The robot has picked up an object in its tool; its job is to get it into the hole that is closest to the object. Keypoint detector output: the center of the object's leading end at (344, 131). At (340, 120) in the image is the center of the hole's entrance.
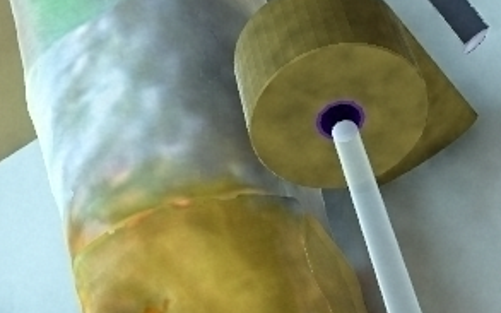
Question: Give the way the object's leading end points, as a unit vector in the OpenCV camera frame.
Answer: [-0.17, -0.51, 0.84]

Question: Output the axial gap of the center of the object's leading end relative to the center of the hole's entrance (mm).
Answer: 8.4

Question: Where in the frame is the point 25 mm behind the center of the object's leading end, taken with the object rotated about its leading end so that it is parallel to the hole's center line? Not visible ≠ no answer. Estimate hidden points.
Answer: (368, 205)

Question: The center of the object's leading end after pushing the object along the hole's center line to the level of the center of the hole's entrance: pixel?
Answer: (337, 108)

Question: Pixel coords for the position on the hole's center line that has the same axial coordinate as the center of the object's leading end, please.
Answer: (347, 143)

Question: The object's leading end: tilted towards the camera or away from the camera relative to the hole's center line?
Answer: Away

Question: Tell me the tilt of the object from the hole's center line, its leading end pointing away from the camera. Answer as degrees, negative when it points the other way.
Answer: 7

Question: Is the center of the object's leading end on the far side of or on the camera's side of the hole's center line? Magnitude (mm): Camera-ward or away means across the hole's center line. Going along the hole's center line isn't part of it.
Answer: 3.6 mm to the camera's side

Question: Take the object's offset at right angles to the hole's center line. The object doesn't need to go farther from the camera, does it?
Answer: Yes, it does.
